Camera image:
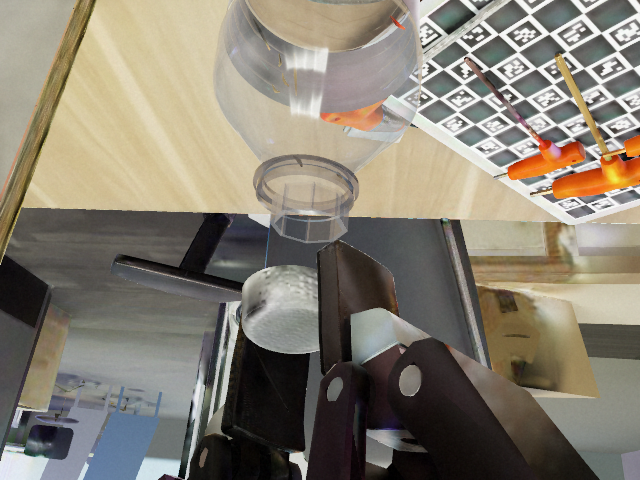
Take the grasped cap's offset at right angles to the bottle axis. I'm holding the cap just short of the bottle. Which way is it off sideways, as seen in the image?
Left.
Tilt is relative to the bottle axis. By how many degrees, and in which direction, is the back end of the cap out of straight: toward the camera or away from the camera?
15°, toward the camera
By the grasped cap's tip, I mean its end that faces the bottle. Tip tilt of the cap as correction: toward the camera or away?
As correction, the tip should be tilted 15° toward the camera.
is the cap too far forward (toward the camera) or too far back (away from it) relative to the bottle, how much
too far back, 5.6 mm
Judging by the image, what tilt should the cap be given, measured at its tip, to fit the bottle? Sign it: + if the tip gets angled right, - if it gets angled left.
4°
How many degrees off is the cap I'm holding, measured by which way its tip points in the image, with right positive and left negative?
-4°
